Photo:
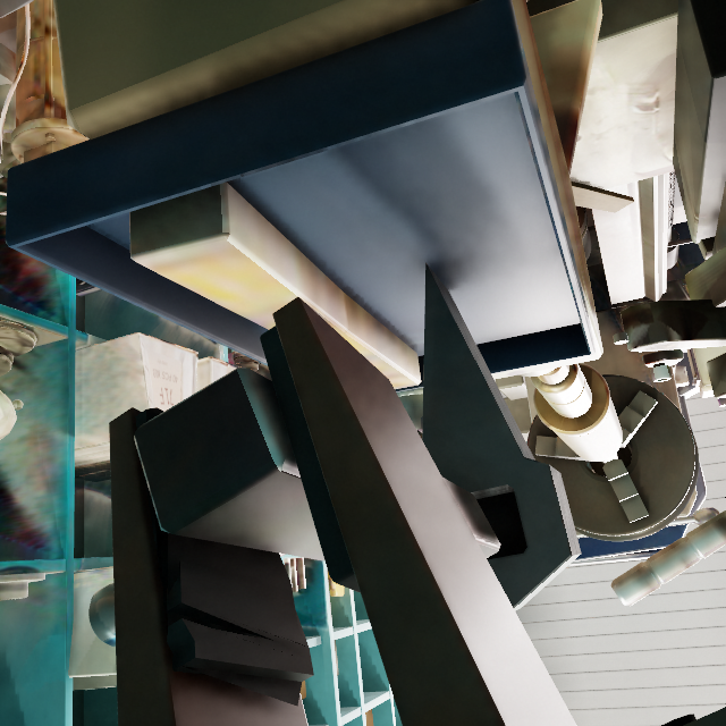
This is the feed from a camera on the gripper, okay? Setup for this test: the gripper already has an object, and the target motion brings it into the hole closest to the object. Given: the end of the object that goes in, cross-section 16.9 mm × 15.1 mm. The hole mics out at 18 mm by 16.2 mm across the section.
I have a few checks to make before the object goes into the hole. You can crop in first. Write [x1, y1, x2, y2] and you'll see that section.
[320, 430, 540, 650]
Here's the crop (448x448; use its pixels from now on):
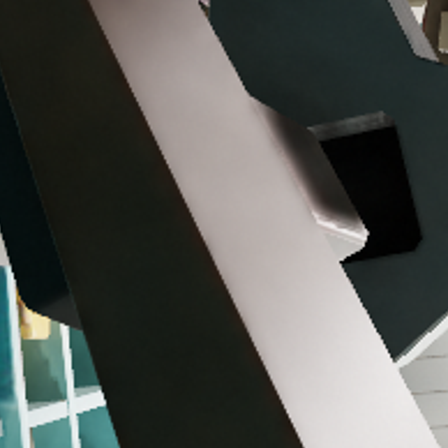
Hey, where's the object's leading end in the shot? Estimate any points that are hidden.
(281, 219)
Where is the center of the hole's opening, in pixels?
(333, 193)
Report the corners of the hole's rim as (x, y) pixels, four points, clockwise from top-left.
(246, 140), (391, 109), (424, 248), (275, 276)
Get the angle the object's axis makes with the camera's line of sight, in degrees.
19
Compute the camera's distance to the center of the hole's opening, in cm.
18.1 cm
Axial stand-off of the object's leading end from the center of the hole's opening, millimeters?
Unclear from nearly end-on: roughly 0 to 12 mm. A look from the side would settle it.
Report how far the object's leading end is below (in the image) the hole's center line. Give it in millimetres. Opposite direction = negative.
3
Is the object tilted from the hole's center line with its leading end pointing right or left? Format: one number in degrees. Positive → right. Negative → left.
4
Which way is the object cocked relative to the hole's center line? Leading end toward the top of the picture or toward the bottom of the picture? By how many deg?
6° down
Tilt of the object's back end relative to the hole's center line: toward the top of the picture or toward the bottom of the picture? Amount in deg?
6° up
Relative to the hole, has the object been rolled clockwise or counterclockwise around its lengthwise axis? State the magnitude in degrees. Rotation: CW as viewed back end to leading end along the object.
18° counterclockwise
